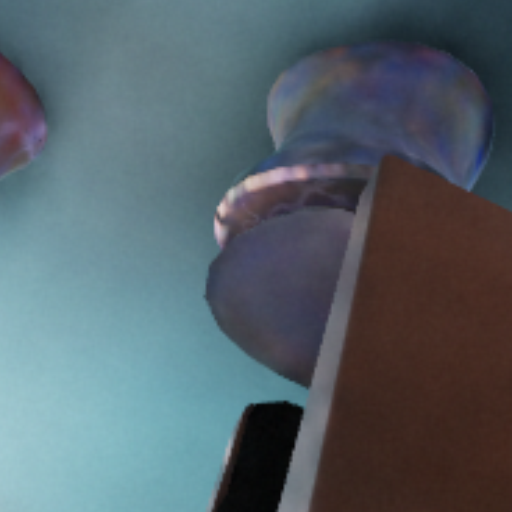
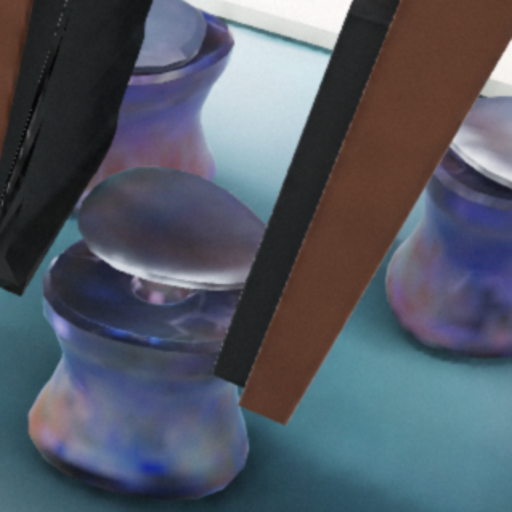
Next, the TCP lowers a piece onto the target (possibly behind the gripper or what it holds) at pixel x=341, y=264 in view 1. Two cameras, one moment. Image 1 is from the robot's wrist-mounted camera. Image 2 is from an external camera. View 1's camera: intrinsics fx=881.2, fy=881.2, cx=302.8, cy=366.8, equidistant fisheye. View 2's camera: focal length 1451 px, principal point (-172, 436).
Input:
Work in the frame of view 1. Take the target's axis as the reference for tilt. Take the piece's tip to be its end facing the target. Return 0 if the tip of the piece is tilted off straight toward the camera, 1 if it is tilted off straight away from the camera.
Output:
1
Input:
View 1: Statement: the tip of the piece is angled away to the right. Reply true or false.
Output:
true
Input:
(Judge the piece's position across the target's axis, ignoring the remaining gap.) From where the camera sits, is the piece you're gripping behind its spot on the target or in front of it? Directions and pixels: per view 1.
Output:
In front
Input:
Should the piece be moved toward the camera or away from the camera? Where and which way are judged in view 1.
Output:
away from the camera
